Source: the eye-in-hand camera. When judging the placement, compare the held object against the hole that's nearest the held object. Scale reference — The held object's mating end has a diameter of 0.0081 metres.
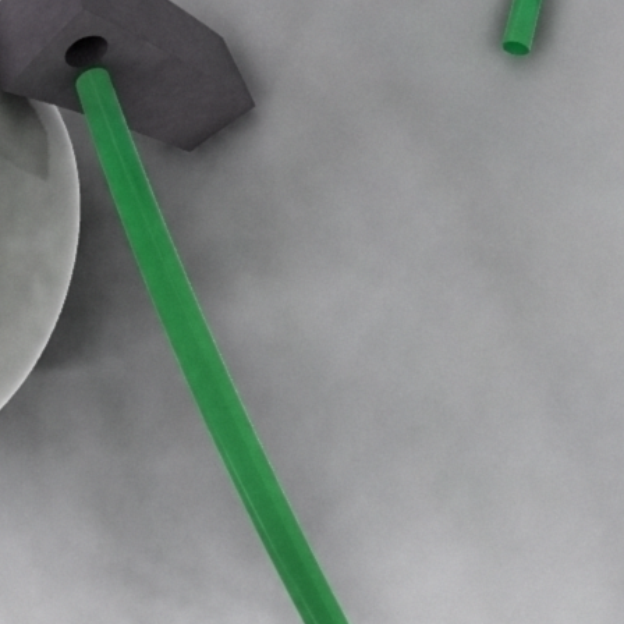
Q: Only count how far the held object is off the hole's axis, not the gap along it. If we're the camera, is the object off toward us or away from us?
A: away from us

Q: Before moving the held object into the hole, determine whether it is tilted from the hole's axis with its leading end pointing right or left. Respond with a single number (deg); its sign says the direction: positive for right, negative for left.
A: -0.6

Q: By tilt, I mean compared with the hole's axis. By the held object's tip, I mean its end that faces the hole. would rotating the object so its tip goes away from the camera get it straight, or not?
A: no

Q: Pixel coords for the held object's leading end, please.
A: (92, 80)

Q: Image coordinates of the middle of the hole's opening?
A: (86, 51)

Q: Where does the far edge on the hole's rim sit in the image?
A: (90, 65)

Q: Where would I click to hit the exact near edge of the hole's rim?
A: (82, 37)

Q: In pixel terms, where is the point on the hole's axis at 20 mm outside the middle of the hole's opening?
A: (104, 107)

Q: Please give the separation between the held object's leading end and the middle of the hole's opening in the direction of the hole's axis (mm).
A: 2.1 mm

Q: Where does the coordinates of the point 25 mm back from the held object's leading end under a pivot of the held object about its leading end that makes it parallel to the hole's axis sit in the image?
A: (116, 152)

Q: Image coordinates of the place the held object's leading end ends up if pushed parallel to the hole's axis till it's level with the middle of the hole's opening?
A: (90, 74)
